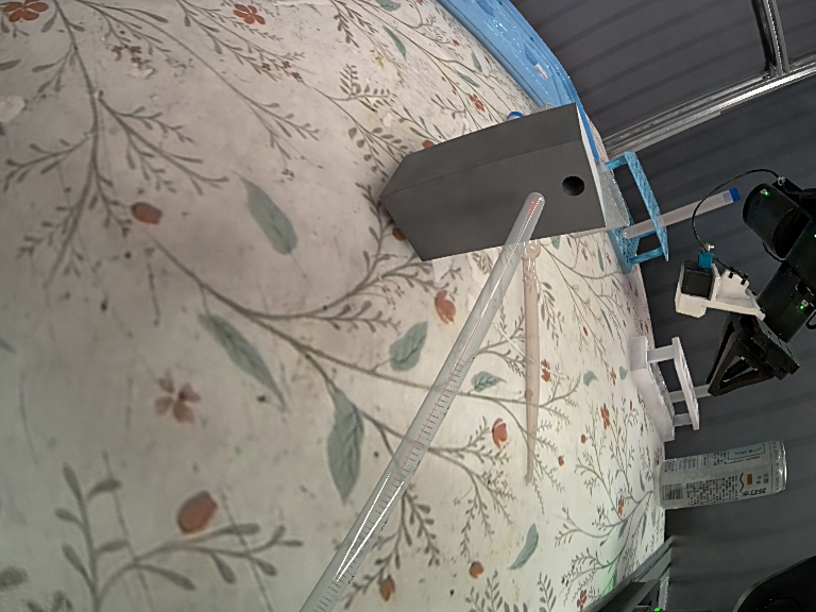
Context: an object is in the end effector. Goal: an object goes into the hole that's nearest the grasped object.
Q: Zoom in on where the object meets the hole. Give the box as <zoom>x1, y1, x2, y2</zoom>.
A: <zoom>450, 120, 620, 290</zoom>
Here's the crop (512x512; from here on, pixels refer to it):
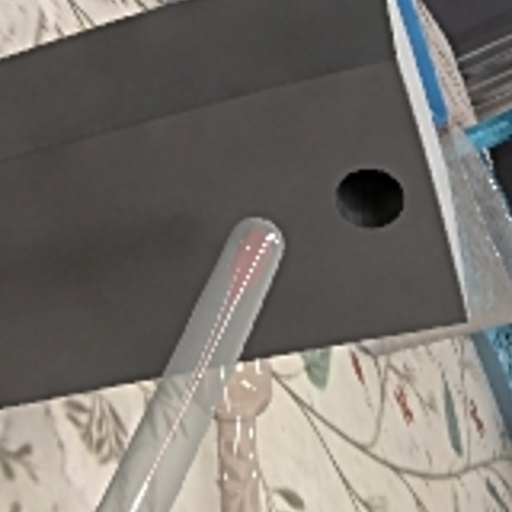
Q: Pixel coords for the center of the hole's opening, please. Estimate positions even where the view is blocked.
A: (369,199)
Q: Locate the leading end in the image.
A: (263,228)
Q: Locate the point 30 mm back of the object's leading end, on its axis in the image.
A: (158,457)
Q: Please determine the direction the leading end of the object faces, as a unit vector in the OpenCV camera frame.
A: [0.48, -0.78, 0.41]
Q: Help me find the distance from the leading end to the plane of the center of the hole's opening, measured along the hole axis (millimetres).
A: 3 mm
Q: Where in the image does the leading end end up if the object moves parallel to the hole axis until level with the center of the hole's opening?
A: (264,210)
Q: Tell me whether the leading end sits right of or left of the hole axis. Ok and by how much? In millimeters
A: Left, 10 mm
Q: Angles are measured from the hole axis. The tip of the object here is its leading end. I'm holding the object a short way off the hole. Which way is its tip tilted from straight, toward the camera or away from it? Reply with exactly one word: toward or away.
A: toward
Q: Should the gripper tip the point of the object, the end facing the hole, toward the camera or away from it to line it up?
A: Away from it
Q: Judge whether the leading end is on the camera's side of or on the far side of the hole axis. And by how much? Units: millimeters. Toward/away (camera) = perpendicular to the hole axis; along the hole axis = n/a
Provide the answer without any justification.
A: Far side, 2 mm
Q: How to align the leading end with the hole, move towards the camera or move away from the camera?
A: Towards
